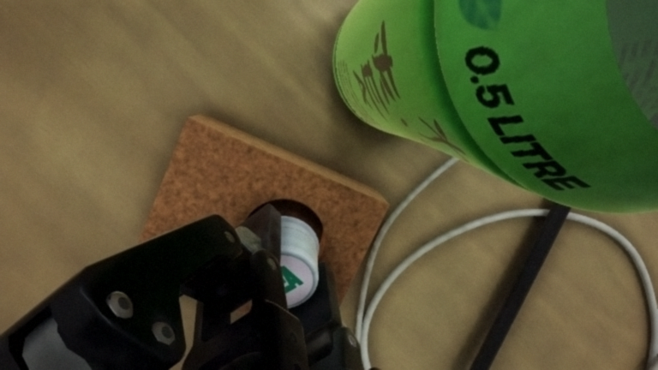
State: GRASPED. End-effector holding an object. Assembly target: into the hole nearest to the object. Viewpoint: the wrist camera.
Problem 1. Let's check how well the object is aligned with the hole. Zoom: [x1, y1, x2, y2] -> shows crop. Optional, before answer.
[200, 140, 360, 300]
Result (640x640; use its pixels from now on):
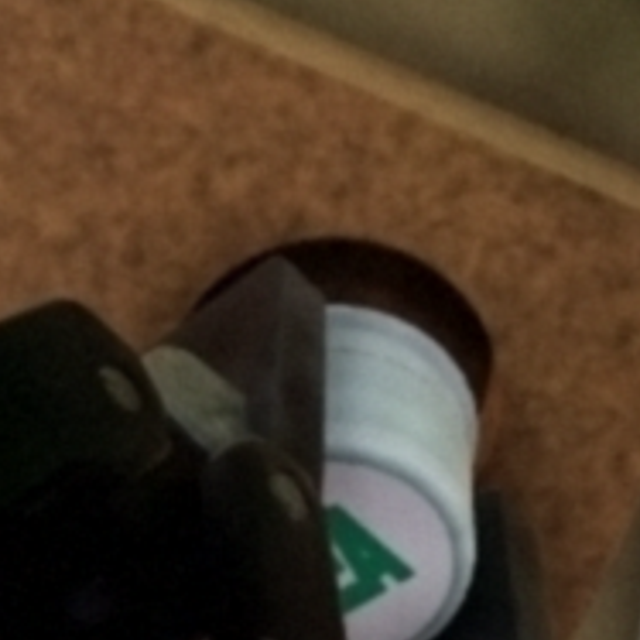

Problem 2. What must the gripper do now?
Swing the object's tail end 13° closer to the camera, pivoting on its leading end. Shift the object 2.2 mm closer to the camera. Then push it straight in.
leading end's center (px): (330, 432)
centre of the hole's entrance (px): (333, 400)
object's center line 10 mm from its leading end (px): (328, 485)
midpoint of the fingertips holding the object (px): (339, 438)
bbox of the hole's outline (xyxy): [162, 237, 500, 556]
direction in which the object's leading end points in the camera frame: [-0.08, -0.43, 0.90]
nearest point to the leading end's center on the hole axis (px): (332, 413)
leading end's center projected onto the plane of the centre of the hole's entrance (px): (330, 418)
